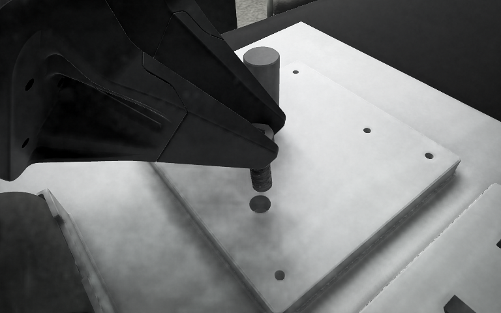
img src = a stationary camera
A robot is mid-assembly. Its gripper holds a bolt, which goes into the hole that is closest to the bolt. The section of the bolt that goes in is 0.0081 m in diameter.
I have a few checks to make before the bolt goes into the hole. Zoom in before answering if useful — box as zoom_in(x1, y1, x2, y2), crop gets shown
zoom_in(210, 140, 310, 240)
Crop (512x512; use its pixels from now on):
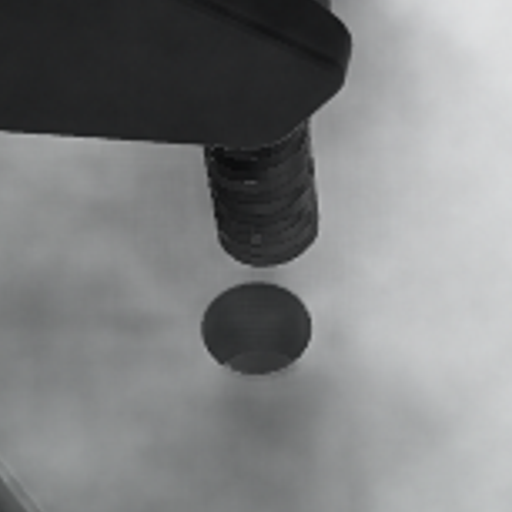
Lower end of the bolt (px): (268,228)
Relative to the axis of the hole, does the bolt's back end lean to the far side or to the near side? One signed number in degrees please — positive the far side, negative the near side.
1
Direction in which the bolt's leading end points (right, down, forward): [0.11, 0.68, 0.73]
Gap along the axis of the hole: 9.1 mm
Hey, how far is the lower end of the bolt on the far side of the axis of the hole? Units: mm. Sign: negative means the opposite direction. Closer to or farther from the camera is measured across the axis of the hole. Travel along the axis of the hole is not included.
3.1
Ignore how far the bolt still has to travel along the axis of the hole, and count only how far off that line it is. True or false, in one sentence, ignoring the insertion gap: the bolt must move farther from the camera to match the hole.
False, it must not move farther from the camera.
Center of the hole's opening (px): (256,327)
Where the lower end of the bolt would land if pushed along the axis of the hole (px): (271,295)
